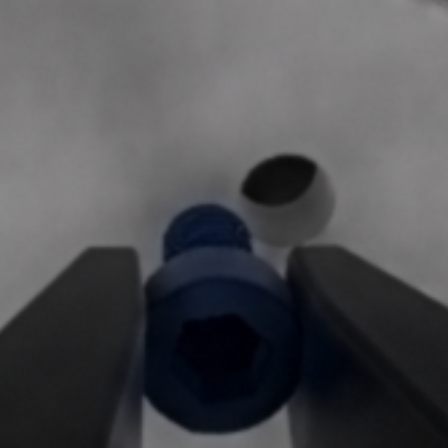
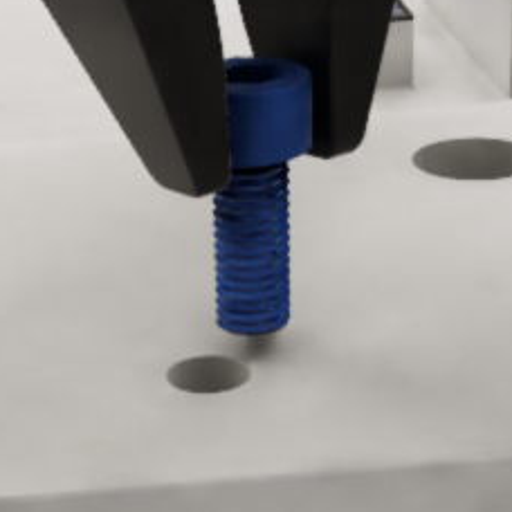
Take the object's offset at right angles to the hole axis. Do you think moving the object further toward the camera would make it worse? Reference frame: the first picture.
No

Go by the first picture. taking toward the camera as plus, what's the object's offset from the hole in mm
-1 mm

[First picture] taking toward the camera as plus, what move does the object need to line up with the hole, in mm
+1 mm

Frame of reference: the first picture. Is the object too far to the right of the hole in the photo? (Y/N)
N
